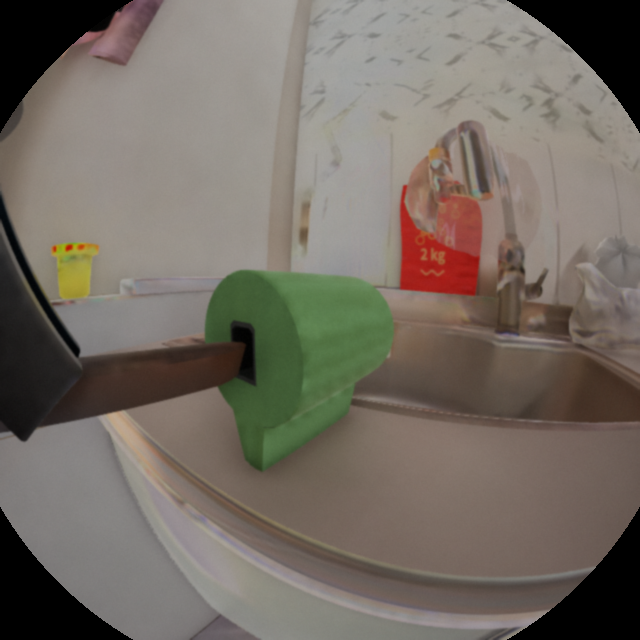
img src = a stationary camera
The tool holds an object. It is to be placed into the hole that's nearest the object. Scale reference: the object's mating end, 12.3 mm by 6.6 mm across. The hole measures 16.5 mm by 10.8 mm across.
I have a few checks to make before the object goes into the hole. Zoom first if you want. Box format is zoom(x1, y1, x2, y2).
zoom(90, 260, 330, 500)
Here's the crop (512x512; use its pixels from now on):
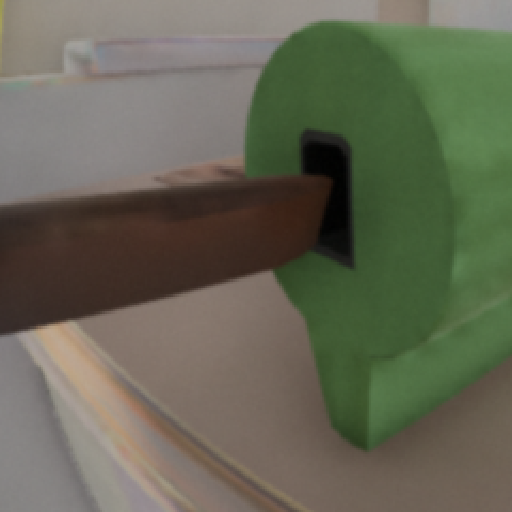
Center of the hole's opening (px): (325, 197)
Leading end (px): (324, 210)
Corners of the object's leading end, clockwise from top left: (331, 171), (337, 177), (318, 247), (313, 241)
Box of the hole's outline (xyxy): [303, 139, 349, 255]
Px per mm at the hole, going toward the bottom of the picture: 6.7
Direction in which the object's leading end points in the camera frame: [0.60, -0.06, 0.80]
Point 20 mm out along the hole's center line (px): (204, 224)
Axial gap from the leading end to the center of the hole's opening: 3.2 mm
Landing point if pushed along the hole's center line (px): (342, 206)
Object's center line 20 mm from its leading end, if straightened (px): (195, 242)
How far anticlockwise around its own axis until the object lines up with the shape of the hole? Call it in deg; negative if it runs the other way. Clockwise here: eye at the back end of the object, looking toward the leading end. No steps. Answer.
23
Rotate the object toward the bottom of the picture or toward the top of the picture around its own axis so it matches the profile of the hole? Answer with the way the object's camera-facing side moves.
Up
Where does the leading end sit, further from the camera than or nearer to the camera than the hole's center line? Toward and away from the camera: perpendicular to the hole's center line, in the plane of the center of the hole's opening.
Nearer
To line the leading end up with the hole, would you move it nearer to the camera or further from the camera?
Further
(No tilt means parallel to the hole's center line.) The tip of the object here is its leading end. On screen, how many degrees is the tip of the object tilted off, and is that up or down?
2°, down
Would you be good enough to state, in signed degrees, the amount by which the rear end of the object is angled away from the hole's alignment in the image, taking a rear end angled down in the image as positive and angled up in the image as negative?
-2°
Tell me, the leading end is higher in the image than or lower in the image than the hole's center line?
Lower
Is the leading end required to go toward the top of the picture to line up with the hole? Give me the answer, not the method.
Yes
